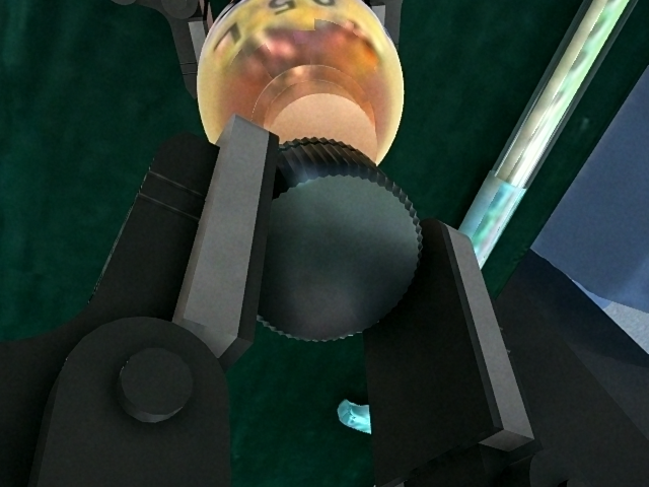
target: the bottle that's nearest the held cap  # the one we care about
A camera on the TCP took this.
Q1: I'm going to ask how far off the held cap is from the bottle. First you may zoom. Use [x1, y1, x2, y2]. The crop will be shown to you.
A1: [140, 0, 490, 350]
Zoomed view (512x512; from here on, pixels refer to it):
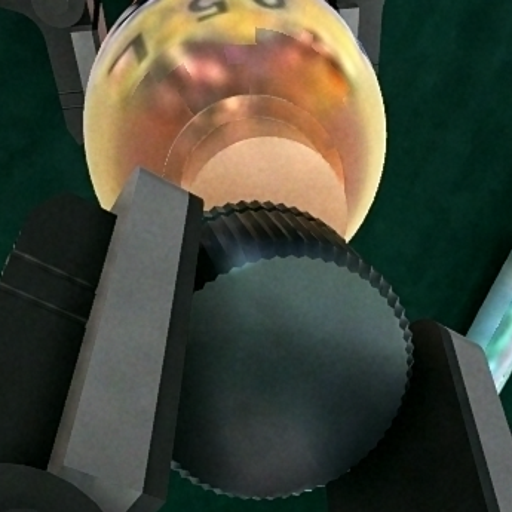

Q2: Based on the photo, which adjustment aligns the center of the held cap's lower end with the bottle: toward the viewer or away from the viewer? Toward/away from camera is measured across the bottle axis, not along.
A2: toward

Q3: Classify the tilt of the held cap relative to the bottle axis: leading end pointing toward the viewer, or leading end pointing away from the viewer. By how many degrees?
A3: away, 3°

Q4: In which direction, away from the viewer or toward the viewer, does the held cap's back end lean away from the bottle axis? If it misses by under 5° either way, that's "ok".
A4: ok

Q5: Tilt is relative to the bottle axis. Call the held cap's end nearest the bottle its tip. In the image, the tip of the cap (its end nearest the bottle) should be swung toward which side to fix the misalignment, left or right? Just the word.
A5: right

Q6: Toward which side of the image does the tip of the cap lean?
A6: Left

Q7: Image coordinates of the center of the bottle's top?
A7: (266, 222)

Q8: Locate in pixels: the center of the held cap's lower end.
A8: (249, 324)

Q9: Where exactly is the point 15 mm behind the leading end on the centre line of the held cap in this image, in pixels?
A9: (277, 377)

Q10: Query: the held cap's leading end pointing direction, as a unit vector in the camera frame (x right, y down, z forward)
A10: [-0.22, -0.40, 0.89]

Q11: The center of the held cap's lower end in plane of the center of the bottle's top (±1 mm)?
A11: no

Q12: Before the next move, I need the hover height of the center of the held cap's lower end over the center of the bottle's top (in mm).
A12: 25 mm

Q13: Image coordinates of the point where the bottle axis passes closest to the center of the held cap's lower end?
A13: (292, 289)

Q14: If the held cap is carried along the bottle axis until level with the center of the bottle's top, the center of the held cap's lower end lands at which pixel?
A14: (232, 251)
